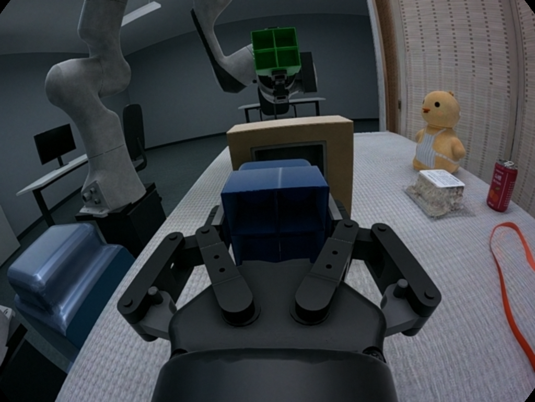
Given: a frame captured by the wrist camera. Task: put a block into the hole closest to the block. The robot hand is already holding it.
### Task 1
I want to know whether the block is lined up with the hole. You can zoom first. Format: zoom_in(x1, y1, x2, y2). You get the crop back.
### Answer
zoom_in(180, 100, 340, 260)
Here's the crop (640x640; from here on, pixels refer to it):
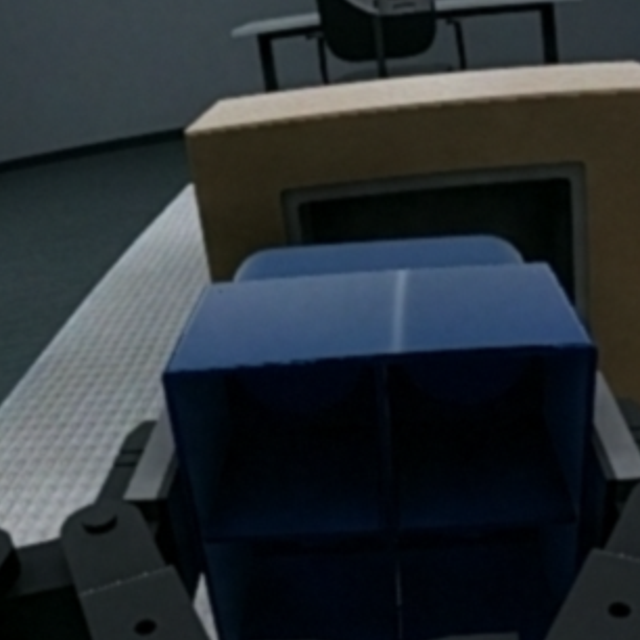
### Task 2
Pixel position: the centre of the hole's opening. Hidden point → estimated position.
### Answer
[445, 316]
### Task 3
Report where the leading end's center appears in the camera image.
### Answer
[385, 374]
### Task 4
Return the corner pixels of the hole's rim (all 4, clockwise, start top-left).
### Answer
[296, 202], [570, 176], [576, 419], [332, 442]
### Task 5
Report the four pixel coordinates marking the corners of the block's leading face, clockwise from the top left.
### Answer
[229, 251], [524, 232], [522, 483], [265, 497]
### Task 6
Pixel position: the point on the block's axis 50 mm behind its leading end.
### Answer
[388, 506]
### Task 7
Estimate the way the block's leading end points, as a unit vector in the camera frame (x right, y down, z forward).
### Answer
[0.03, -0.47, 0.88]
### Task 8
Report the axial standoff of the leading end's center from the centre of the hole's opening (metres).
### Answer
0.0282 m
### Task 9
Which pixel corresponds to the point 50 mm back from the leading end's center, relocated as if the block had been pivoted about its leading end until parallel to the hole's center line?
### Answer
[388, 504]
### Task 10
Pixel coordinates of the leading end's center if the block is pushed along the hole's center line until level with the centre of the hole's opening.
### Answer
[384, 324]
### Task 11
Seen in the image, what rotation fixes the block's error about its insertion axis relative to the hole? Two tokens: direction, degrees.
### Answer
anticlockwise 2
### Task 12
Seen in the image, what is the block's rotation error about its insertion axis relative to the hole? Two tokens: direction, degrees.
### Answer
clockwise 2
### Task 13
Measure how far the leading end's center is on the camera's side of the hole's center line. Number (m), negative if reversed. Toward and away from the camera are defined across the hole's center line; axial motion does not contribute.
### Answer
-0.0005
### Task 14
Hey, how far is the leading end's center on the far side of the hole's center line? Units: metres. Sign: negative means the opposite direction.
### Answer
+0.0005
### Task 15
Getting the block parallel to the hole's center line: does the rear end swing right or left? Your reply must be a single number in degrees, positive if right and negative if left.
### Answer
0
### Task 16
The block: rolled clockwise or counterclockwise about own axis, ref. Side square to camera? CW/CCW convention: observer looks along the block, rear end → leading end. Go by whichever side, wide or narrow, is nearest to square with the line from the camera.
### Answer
counterclockwise
